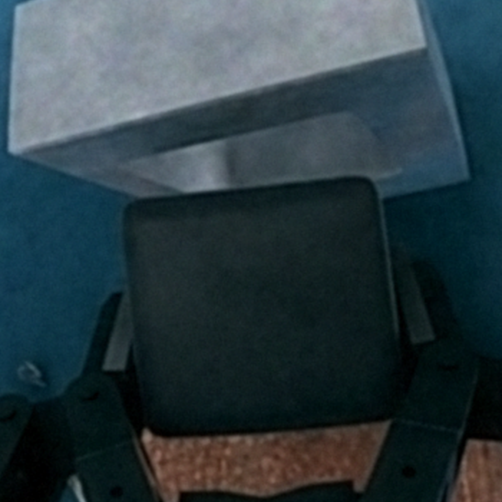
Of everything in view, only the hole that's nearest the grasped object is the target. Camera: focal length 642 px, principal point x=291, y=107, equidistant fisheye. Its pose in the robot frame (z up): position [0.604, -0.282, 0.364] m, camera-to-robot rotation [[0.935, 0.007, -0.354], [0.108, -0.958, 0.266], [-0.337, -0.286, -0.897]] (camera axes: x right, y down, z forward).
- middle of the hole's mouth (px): x=275, y=170
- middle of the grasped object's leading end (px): x=257, y=196
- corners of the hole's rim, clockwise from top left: x=107, y=164, x=352, y=108, x=405, y=173, x=227, y=208
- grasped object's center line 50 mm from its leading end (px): x=282, y=386
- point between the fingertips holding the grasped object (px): x=270, y=290
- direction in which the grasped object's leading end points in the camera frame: [-0.13, -0.96, 0.25]
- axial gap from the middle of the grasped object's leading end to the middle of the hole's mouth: 6.5 mm
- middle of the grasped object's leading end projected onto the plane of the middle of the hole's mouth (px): x=254, y=172
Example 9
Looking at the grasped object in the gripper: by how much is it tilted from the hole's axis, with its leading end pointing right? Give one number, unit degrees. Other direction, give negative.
-1
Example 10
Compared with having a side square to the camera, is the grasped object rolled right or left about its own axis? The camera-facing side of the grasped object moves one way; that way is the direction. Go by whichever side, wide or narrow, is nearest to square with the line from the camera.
left
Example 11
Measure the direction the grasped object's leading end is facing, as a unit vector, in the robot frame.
[-0.22, 0.97, 0.10]
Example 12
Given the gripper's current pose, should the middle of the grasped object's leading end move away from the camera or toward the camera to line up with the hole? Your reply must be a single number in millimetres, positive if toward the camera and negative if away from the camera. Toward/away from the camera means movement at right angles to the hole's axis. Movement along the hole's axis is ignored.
-0.1
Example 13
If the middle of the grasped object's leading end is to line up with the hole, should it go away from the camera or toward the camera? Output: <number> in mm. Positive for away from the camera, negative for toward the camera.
+0.1
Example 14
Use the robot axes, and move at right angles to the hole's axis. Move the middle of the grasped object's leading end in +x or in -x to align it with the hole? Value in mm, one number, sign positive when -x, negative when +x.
-4.9
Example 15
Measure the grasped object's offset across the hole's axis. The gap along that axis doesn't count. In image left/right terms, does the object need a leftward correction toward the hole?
No
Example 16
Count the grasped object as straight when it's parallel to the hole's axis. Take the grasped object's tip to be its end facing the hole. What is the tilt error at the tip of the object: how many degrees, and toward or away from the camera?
6° toward the camera
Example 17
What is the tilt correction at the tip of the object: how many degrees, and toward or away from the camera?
6° away from the camera
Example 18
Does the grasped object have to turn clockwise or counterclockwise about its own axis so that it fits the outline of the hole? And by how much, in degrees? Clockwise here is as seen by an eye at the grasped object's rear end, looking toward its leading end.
counterclockwise, 16°
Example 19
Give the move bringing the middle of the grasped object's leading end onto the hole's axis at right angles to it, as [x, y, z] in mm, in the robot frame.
[4.9, 1.2, -2.0]
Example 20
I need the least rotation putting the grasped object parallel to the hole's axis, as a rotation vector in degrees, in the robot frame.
[-5, -1, 1]
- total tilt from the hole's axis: 6°
